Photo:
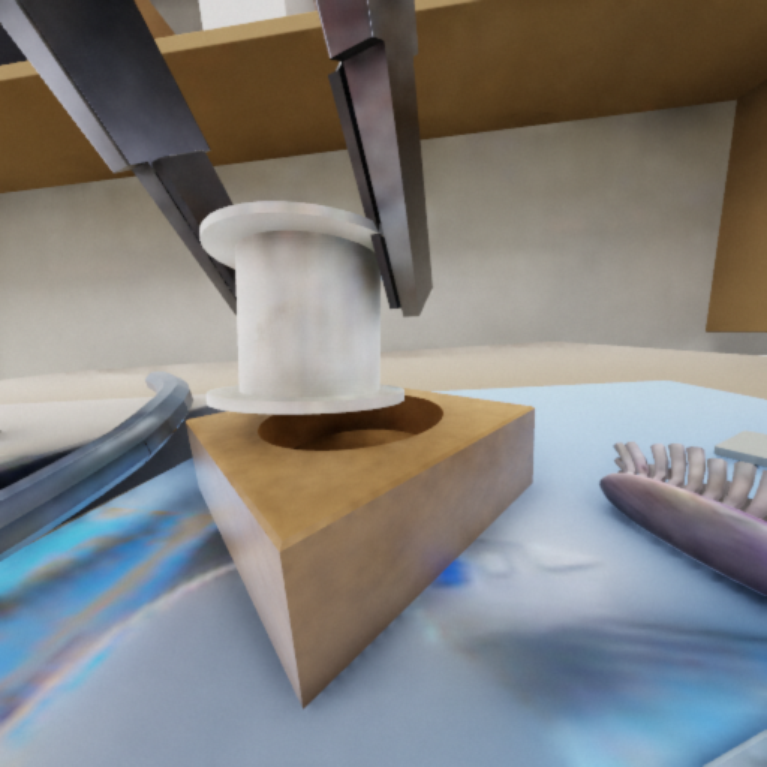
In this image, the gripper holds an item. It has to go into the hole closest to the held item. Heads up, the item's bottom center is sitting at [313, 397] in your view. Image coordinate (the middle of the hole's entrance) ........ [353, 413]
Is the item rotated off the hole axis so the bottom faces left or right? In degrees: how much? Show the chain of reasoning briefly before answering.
Bottom at [313, 397]
30 mm back along its center line: [312, 285]
If it were straight, that would be at [300, 283]
The difference has a component of 11.2 px right
At about 3.94 px/mm, that's 11.2 / 3.94 = 2.8 mm
Its rear end leans asin(2.8 / 30) = 5° that way, so its bottom points left
Final answer: left, 5 degrees
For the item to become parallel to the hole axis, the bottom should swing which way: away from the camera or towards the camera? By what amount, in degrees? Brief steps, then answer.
Bottom at [313, 397]
30 mm back along its center line: [312, 285]
If it were straight, that would be at [300, 283]
The difference has a component of 1.8 px away from the camera
At about 0.74 px/mm, that's 1.8 / 0.74 = 2.4 mm
Its rear end leans asin(2.4 / 30) = 5° that way, so its bottom points towards the camera
Final answer: away, 5 degrees
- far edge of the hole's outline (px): [347, 395]
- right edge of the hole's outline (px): [436, 403]
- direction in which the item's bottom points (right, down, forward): [-0.01, 1.00, 0.08]
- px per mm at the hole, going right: 3.5
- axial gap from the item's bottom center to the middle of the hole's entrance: 6.2 mm
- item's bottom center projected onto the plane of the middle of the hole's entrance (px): [316, 418]
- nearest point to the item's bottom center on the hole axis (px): [351, 392]
